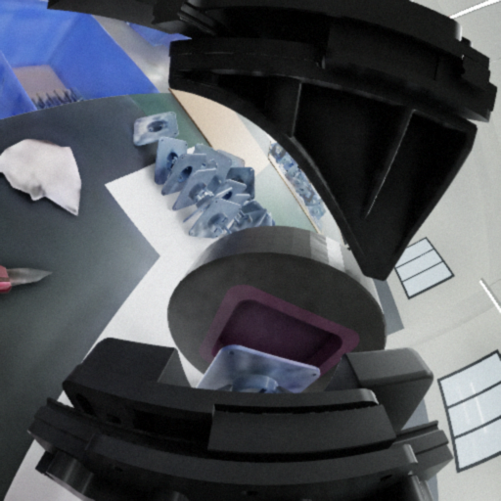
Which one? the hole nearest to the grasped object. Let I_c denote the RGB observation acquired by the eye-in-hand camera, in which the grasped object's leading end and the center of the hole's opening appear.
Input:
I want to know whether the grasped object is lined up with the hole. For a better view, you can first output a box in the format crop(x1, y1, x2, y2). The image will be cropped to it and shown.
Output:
crop(130, 200, 370, 440)
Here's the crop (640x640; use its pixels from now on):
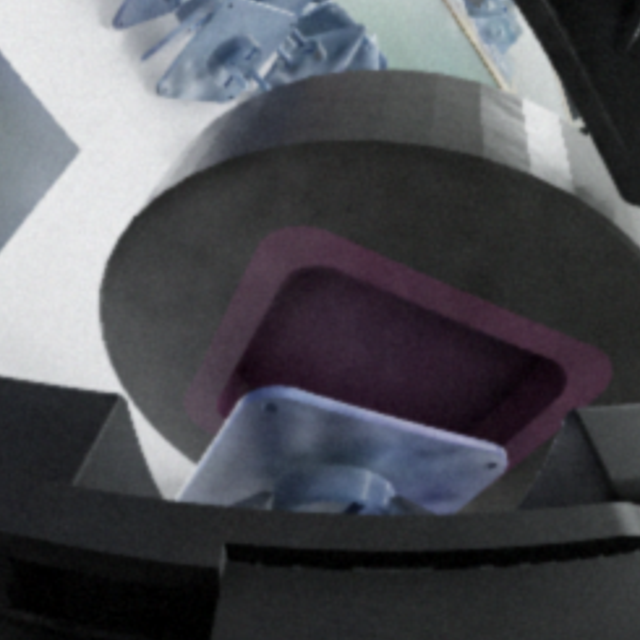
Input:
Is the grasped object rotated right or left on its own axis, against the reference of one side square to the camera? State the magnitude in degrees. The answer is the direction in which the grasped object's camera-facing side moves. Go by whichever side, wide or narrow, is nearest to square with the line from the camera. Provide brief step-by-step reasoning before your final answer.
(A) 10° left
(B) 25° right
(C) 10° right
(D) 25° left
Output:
Across its leading end, its midline runs from [205, 451] to [445, 511]
Square to the camera, that would run from [200, 480] to [465, 484]
So it's rolled about 25° right
So: B
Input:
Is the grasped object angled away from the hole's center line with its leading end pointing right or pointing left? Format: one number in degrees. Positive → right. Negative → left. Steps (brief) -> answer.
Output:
Leading end at [332, 486]
10 mm back along its center line: [332, 521]
If it were straight, that would be at [324, 521]
The difference has a component of 7.4 px right
At about 4.27 px/mm, that's 7.4 / 4.27 = 1.7 mm
Its back end leans asin(1.7 / 10) = 10° that way, so its leading end points left
So: -10
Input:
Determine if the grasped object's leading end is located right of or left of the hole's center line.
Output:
left
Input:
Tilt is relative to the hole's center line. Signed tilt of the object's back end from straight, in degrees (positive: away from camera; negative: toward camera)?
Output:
-2°
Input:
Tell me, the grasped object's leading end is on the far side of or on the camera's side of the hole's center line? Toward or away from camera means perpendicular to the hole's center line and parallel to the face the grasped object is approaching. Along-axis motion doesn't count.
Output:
far side
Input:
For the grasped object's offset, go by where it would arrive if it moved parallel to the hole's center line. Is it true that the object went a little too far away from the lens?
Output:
Yes
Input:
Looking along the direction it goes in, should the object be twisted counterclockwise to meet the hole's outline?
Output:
Yes.
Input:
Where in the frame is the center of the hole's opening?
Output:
[379, 403]
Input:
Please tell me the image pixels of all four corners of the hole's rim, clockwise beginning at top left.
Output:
[298, 251], [584, 372], [433, 502], [208, 416]
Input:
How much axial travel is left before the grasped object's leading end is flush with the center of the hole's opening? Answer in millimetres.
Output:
13.8 mm
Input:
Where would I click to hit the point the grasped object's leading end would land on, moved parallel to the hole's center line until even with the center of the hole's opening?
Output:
[343, 442]
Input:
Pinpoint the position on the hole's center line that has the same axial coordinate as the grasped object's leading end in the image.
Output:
[370, 450]
